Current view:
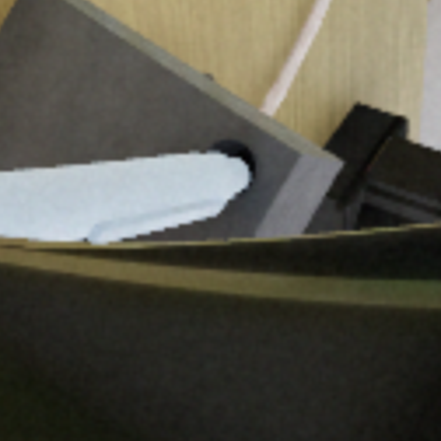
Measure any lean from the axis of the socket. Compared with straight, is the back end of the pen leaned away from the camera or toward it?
Toward the camera
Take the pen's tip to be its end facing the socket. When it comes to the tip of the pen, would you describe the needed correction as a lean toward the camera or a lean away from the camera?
Toward
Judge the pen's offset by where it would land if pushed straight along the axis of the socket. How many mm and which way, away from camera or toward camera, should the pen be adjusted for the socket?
2.1 mm away from the camera.
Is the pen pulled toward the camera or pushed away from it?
pulled
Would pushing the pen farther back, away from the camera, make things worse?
No
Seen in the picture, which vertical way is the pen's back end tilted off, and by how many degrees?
Down, 7°
